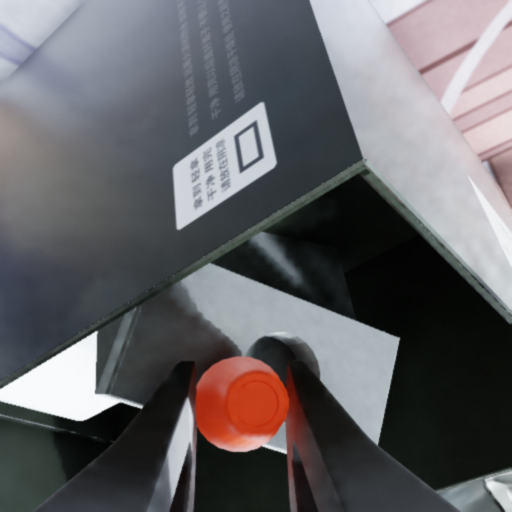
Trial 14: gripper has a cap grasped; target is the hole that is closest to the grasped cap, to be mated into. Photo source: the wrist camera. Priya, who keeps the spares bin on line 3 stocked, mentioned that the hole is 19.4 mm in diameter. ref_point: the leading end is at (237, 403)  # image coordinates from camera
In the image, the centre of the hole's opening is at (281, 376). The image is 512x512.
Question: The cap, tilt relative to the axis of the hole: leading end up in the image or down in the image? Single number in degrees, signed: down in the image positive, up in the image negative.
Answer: +1
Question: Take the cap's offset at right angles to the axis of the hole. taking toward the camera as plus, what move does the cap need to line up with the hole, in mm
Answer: -11 mm
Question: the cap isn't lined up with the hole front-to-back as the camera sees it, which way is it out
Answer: forward, toward the camera
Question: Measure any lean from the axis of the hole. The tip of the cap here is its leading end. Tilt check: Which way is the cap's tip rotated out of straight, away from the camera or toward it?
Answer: The tip is rotated 15° away from the camera.
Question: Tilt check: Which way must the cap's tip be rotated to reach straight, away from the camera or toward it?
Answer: The tip must be rotated 15° toward the camera.
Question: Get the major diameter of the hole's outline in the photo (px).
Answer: 90 px
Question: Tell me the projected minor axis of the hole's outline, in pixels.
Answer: 80 px
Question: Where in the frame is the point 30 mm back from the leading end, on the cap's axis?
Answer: (252, 403)
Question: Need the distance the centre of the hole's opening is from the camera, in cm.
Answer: 13.1 cm
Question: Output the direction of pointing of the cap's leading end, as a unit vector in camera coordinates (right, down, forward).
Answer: [-0.11, 0.24, 0.96]
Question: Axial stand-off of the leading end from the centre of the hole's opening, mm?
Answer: 3 mm
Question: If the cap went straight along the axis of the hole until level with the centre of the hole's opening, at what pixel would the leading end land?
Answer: (232, 402)
